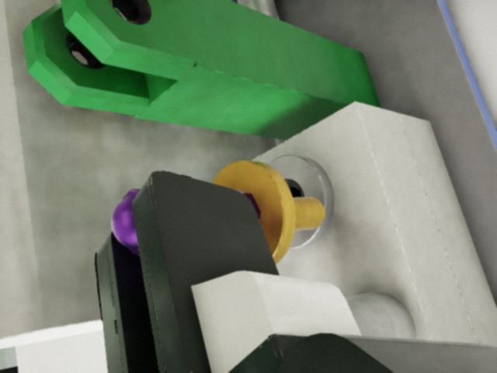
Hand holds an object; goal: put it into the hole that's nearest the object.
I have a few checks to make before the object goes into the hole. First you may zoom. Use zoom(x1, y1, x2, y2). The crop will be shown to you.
zoom(230, 70, 430, 270)
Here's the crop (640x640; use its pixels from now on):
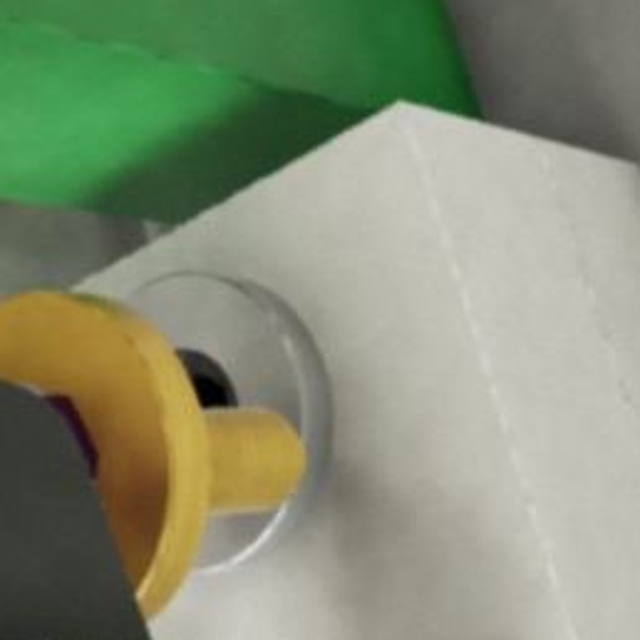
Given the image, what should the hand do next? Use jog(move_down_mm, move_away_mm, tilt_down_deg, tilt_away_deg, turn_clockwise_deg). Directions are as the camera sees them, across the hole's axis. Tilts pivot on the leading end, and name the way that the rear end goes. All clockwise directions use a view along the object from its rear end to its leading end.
jog(-2.9, 13.2, -1, 1, 0)
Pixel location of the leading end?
(281, 457)
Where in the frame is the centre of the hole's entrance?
(182, 422)
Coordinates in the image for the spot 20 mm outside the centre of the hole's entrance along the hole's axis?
(15, 419)
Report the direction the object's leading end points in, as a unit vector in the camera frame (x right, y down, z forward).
[0.69, 0.01, 0.72]
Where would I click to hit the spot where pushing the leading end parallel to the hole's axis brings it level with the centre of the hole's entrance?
(307, 457)
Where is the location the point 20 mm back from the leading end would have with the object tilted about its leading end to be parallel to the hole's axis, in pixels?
(110, 459)
